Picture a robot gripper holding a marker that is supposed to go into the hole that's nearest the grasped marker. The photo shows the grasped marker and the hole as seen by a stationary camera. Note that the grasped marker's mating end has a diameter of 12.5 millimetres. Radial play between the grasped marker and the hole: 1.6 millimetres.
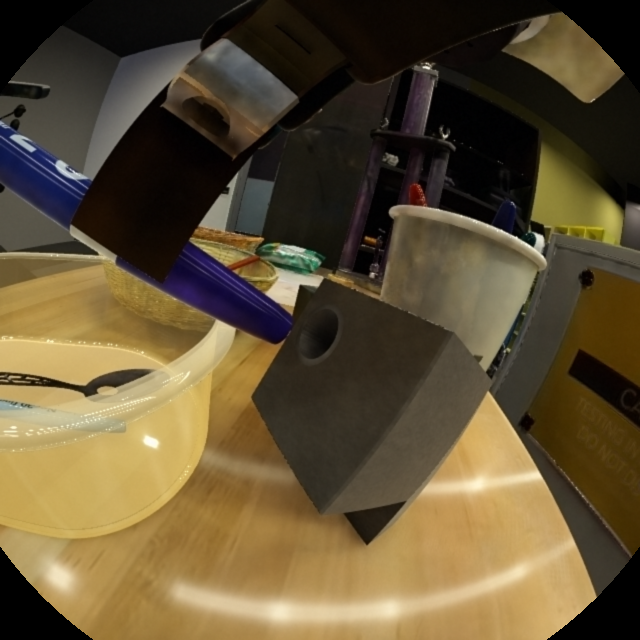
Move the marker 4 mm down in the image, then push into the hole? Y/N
No. That move goes the wrong way. Move the marker 4 mm up in the image. Then guide it straight in.
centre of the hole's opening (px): (317, 333)
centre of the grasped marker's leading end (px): (280, 328)
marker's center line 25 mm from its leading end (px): (199, 280)
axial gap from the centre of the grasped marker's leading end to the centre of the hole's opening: 12 mm
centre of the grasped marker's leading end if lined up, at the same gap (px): (287, 316)
